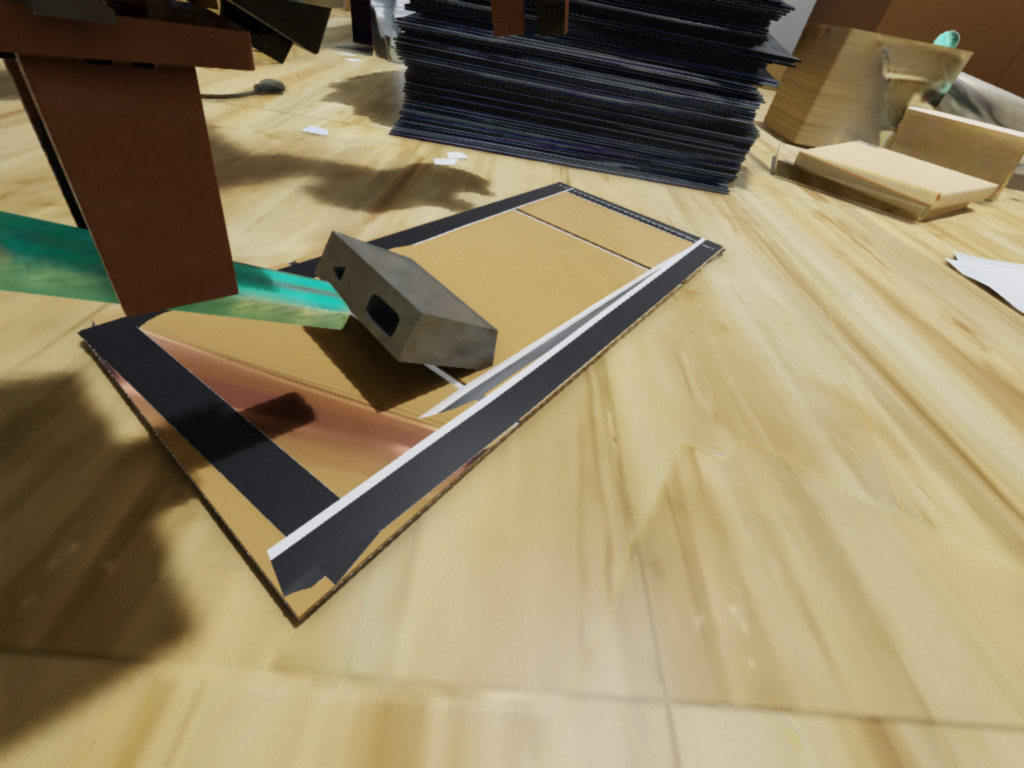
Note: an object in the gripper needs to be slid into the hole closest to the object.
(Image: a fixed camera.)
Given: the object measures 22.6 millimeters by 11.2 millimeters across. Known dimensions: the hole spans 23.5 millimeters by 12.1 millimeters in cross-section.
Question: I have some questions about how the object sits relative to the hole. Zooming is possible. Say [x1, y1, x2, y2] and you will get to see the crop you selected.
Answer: [220, 200, 450, 430]
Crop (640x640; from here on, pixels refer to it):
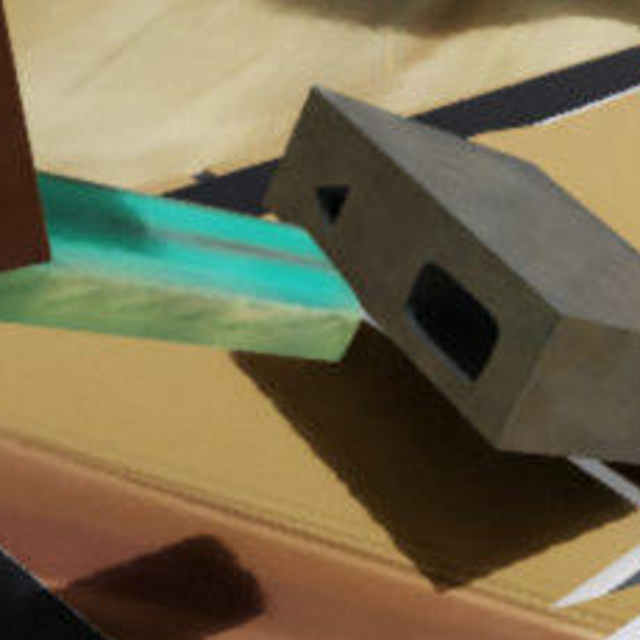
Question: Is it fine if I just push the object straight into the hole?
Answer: Not yet. Turn the object 7° anticlockwise, as seen from its tail end. Then push it straight in.
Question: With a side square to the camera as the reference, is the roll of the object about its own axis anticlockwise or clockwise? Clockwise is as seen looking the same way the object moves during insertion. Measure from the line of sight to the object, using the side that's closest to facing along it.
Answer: clockwise
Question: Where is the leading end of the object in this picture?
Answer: (324, 294)
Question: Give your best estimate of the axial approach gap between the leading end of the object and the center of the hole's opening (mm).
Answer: 23
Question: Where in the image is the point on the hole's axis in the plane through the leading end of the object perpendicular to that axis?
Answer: (322, 295)
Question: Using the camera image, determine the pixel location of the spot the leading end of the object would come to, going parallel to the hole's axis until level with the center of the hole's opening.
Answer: (451, 320)
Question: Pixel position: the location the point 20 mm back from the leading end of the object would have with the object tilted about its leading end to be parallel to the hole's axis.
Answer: (191, 267)
